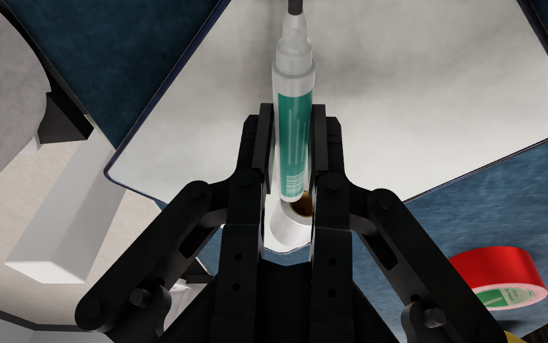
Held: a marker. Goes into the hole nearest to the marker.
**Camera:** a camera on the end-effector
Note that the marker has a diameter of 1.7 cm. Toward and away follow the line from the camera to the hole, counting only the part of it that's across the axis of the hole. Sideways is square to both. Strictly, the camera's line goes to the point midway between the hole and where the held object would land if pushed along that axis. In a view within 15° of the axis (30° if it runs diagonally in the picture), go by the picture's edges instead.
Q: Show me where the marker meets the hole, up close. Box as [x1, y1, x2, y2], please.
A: [200, 130, 350, 280]
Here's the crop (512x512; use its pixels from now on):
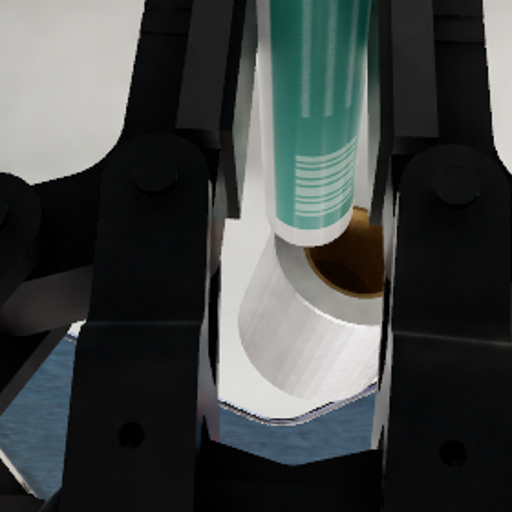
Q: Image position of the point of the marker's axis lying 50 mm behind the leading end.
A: (312, 57)
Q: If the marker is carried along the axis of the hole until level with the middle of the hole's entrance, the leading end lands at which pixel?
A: (299, 227)
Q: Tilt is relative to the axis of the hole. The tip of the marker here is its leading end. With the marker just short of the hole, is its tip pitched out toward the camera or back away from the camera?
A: Back away from the camera
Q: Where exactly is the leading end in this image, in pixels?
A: (308, 207)
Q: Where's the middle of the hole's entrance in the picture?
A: (356, 250)
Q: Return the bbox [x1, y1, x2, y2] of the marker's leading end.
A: [264, 169, 352, 247]
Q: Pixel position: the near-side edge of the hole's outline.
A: (338, 287)
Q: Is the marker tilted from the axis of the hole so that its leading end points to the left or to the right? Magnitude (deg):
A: Right, 10°
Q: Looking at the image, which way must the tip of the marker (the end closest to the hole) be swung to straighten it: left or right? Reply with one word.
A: left
